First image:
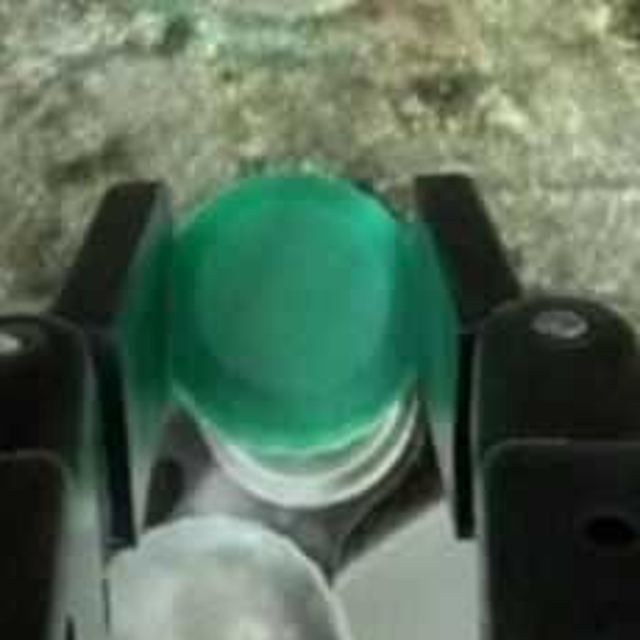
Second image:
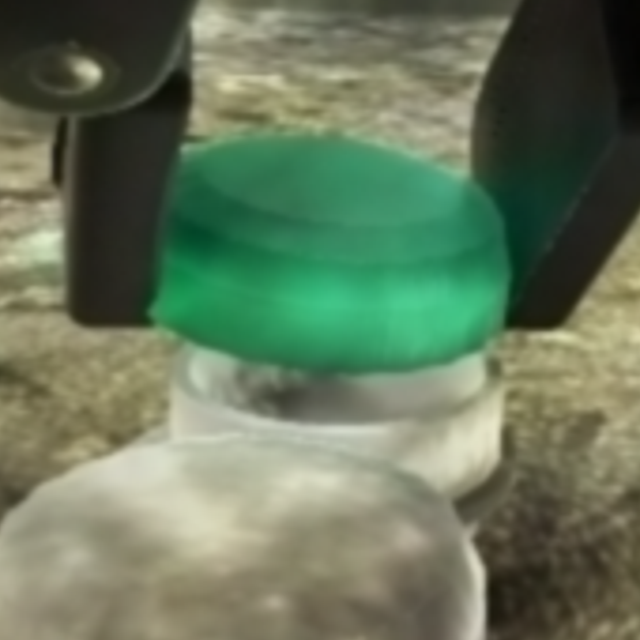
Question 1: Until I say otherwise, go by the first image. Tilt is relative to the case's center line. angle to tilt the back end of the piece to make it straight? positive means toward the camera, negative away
-5.2°

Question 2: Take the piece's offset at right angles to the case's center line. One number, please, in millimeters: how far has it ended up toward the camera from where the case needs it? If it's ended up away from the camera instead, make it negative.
-5.8 mm

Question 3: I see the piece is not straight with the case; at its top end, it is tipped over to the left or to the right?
It is tipped to the right.
